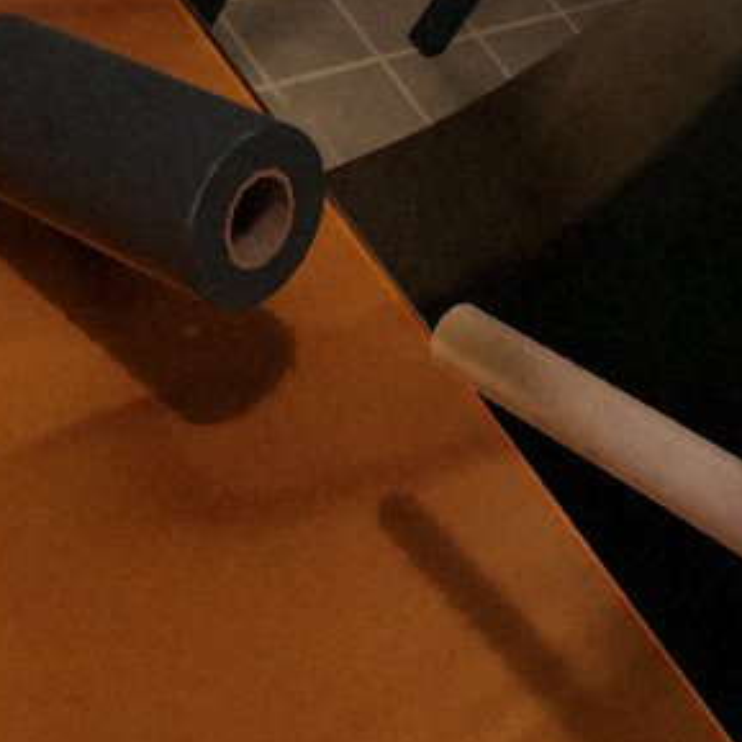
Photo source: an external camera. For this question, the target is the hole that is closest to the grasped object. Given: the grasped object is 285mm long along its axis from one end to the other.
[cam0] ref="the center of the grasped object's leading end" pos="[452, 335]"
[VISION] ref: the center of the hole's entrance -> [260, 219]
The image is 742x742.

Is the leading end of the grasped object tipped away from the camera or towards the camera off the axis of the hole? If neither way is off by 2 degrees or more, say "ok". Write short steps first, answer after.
Leading end at [452, 335]
30 mm back along its center line: [636, 440]
If it were straight, that would be at [657, 431]
The difference has a component of 12.6 px towards the camera
At about 3.4 px/mm, that's 12.6 / 3.4 = 3.7 mm
Its rear end leans asin(3.7 / 30) = 7° that way, so its leading end points away from the camera
Answer: Away
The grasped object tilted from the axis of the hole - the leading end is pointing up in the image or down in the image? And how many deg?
4 degrees up
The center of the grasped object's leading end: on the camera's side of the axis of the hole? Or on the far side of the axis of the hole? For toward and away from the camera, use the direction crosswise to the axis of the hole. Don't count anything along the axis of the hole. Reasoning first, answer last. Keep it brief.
Leading end at [452, 335], hole at [260, 219]
Gap along the axis ≈ 30.9 mm
Pushed straight in, it lands at [272, 250]
Its miss has a component of 23.7 px away from the camera
Scale that way ≈ 4.59 px/mm
Offset = 23.7 / 4.59 = 5.2 mm
Answer: Far side
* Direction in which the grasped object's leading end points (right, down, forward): [-0.68, -0.38, 0.63]
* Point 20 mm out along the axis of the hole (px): [375, 272]
